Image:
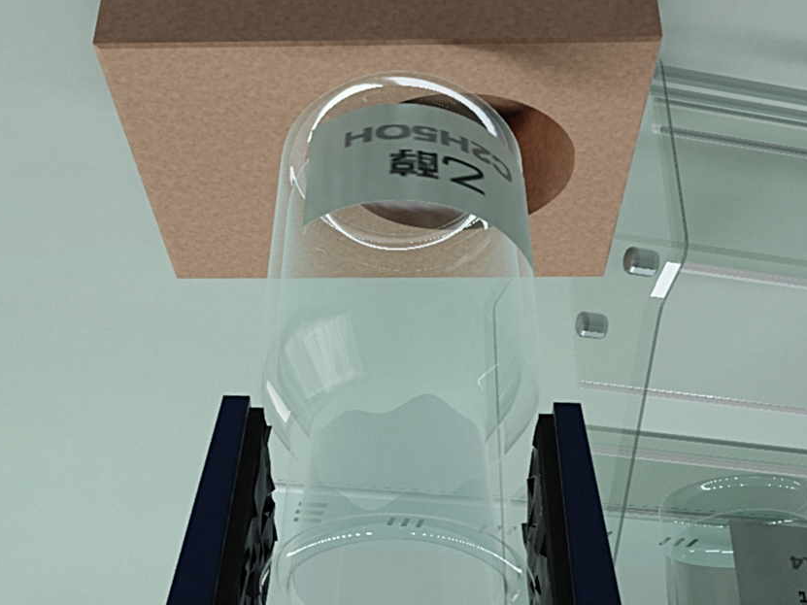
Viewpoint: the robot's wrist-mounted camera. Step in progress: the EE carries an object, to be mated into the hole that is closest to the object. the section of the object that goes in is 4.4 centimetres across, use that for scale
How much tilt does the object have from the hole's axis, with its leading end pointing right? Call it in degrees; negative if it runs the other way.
0
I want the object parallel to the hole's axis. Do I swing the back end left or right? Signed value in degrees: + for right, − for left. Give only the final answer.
0
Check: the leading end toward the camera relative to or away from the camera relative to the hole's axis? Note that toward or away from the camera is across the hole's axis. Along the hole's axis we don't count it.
Toward
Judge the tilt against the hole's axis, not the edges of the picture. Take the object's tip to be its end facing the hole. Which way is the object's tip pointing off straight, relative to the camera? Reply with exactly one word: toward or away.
away
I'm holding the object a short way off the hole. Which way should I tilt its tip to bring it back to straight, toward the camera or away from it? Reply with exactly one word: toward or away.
toward
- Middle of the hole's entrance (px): (456, 168)
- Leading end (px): (400, 165)
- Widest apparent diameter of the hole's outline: 234 px
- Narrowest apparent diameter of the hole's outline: 136 px
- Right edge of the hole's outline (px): (575, 166)
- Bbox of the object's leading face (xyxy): [283, 67, 519, 248]
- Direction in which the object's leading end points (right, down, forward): [0.02, -0.68, 0.73]
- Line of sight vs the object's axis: 40°
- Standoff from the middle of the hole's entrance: 5.3 mm
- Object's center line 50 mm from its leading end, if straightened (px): (398, 418)
